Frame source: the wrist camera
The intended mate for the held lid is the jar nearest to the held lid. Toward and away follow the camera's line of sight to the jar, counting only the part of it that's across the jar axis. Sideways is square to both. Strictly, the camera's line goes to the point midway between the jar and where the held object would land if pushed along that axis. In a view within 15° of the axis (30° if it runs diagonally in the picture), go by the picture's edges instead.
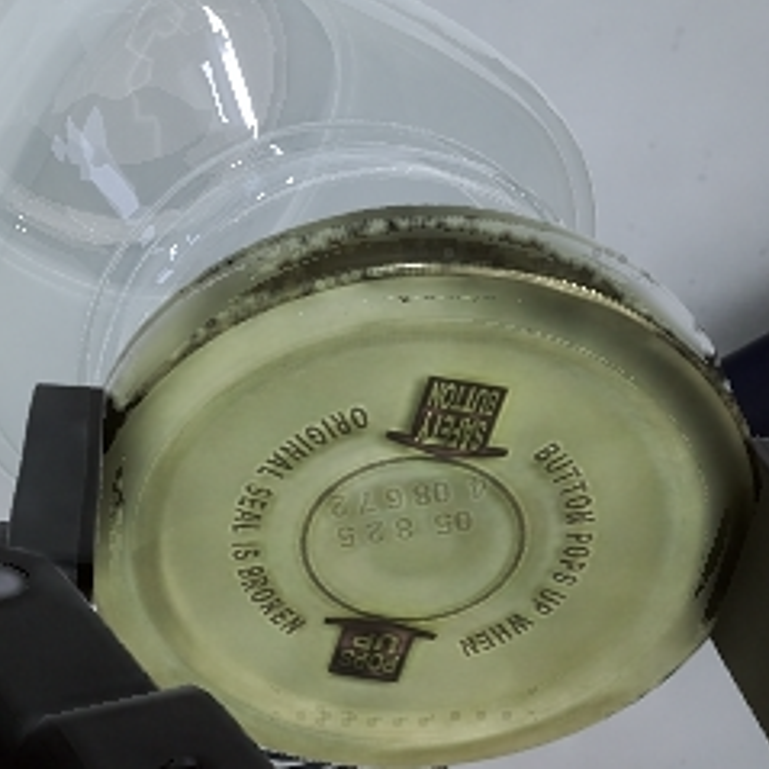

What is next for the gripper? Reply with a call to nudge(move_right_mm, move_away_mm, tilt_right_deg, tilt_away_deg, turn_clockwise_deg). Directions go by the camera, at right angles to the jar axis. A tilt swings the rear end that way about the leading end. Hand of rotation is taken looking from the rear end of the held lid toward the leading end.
nudge(0.3, 0.1, 17, -5, 0)
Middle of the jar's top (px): [367, 420]
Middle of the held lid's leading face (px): [403, 475]
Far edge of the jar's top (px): [498, 602]
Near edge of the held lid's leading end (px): [230, 250]
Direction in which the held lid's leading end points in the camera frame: [0.04, -0.55, 0.84]
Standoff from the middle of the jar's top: 13.3 mm
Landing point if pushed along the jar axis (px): [364, 421]
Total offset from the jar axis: 0.3 mm
